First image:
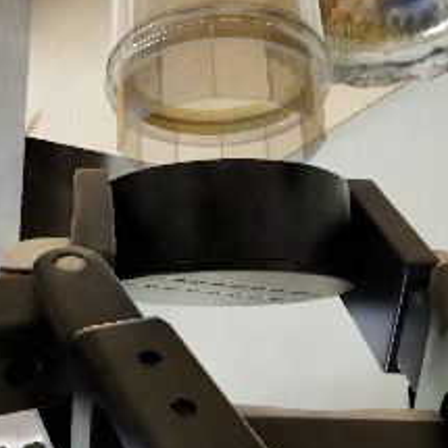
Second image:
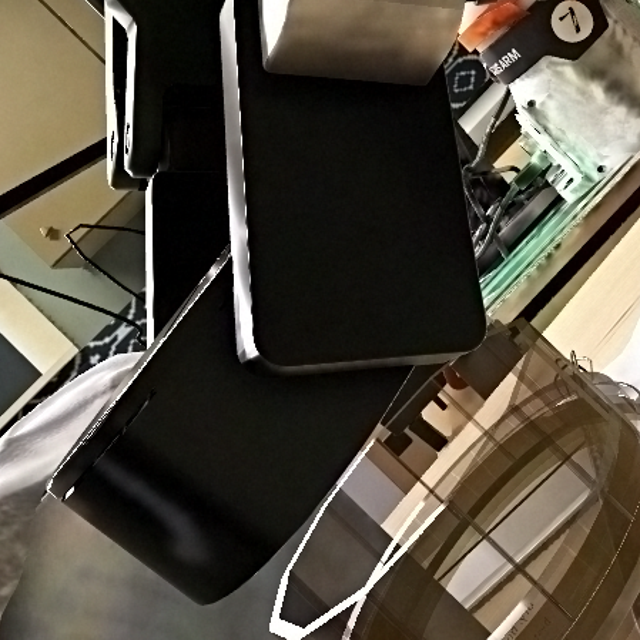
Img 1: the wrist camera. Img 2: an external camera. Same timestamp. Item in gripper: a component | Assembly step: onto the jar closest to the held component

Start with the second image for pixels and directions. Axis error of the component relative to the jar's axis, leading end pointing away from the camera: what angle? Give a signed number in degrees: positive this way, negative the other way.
4
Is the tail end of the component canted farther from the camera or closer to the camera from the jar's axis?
closer
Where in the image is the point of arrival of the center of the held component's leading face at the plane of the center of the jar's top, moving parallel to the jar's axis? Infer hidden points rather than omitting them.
(404, 459)
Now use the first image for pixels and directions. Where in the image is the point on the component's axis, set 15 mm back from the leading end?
(223, 267)
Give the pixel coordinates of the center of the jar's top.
(219, 145)
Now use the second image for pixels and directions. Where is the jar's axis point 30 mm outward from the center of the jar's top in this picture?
(218, 279)
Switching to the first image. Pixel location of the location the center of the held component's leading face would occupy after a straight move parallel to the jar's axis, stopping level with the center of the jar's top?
(217, 144)
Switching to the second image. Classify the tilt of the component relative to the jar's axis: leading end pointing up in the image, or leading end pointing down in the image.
up
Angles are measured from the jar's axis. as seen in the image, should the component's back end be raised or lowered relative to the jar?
it should be raised.
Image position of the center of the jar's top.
(404, 461)
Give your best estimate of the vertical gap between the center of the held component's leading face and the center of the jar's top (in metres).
0.011 m
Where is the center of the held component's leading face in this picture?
(334, 391)
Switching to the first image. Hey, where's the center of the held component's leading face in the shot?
(220, 194)
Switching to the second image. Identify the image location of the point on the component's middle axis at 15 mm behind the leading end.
(231, 313)
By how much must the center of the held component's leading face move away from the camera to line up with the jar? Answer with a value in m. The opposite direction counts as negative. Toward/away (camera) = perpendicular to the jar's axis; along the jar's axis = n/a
0.000
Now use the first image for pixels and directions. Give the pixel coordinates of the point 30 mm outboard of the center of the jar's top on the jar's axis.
(226, 283)
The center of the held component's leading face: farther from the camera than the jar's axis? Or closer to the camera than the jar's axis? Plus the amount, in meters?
0.000 m
